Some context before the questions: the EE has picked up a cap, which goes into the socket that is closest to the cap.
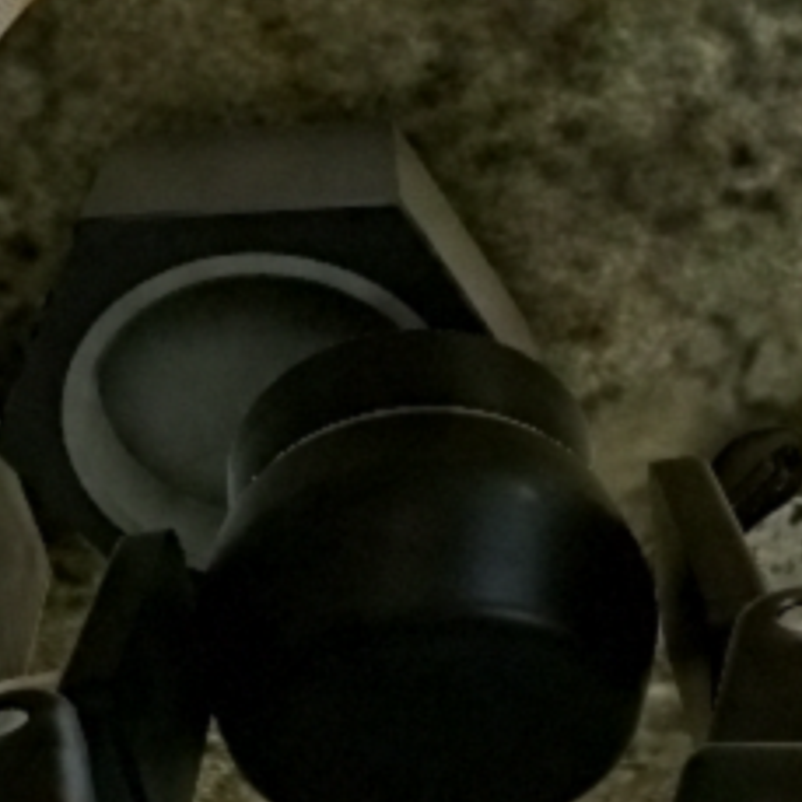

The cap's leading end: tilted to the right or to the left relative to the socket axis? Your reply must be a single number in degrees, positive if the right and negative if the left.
-1
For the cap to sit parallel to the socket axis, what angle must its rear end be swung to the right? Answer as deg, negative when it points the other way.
-1
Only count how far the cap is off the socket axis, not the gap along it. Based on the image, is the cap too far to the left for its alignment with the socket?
No
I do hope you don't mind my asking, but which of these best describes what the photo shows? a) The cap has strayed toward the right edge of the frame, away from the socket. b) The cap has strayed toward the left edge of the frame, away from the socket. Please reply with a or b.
a
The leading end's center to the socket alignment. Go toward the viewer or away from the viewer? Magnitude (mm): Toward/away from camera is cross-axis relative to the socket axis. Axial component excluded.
toward, 0.7 mm
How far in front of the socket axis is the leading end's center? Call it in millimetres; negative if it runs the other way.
-0.7
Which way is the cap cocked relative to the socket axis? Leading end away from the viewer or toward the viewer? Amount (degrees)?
toward, 4 degrees
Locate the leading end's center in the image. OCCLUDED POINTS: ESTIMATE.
(412, 477)
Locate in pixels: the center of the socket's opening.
(262, 434)
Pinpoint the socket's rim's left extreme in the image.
(83, 434)
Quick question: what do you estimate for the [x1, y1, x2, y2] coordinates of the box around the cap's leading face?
[228, 327, 593, 599]
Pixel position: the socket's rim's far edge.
(269, 567)
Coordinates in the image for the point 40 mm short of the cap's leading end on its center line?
(435, 732)
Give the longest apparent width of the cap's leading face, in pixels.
367 px
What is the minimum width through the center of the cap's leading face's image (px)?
269 px
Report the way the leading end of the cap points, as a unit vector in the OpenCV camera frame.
[-0.05, -0.69, 0.72]
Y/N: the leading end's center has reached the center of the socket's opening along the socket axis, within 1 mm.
no
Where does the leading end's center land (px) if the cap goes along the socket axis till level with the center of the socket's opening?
(409, 438)
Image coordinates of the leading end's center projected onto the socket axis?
(259, 473)
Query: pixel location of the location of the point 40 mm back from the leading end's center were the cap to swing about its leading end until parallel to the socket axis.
(430, 718)
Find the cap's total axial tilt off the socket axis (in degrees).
4 degrees
